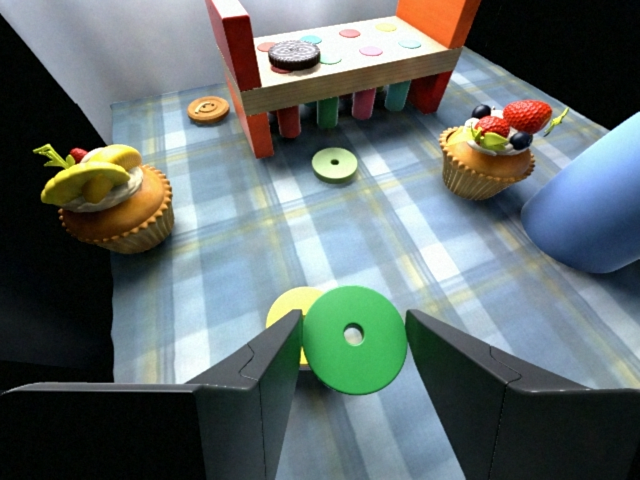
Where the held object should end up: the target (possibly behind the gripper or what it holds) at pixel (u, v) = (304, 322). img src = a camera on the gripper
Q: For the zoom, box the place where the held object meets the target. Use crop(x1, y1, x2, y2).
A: crop(190, 210, 460, 480)
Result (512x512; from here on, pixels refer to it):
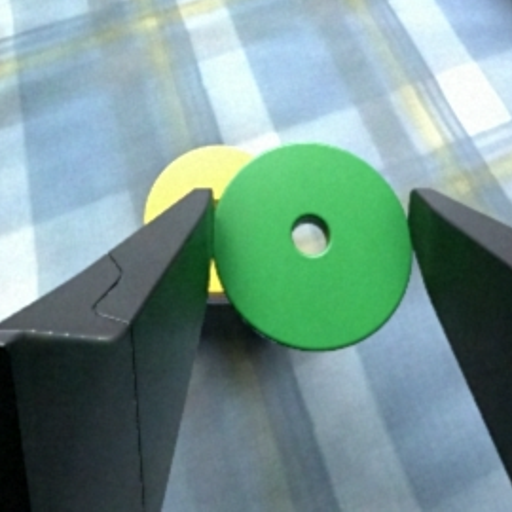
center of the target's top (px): (217, 213)
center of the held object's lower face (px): (307, 242)
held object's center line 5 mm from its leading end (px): (309, 237)
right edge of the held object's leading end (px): (402, 242)
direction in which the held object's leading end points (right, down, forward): [0.02, 0.54, 0.84]
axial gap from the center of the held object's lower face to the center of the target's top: 31.0 mm
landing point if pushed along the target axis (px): (295, 267)
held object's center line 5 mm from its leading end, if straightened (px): (310, 237)
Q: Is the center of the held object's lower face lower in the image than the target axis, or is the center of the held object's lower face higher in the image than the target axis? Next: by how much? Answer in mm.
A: 14.9 mm lower
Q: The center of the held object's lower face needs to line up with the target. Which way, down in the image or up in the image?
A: up
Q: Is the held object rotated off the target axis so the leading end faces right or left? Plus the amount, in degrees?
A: 1° right
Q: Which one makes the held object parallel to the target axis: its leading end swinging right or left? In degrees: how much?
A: 1° left
